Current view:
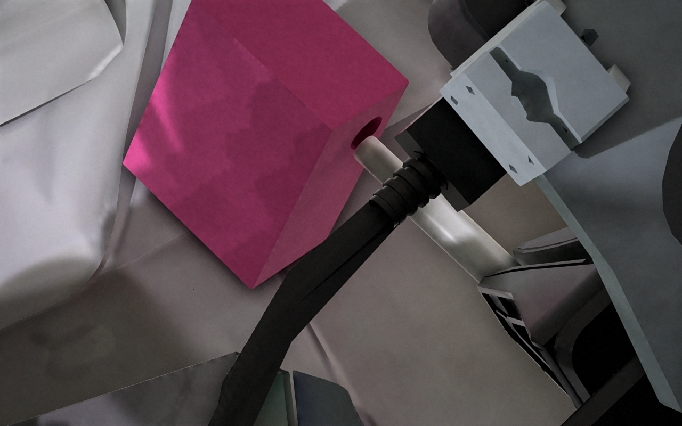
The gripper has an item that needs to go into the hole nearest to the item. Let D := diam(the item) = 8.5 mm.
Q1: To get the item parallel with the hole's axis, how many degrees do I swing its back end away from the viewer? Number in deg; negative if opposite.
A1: 1
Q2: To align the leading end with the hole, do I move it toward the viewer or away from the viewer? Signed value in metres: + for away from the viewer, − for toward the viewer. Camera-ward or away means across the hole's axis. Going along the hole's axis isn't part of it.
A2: 0.004
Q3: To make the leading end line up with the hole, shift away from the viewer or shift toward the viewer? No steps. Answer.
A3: away
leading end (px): (362, 145)
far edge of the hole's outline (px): (370, 137)
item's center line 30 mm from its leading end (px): (464, 240)
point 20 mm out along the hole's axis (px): (433, 196)
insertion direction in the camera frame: [-0.70, -0.67, 0.25]
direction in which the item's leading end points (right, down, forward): [-0.70, -0.66, 0.27]
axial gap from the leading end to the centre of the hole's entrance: 0.002 m
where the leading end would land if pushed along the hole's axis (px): (354, 137)
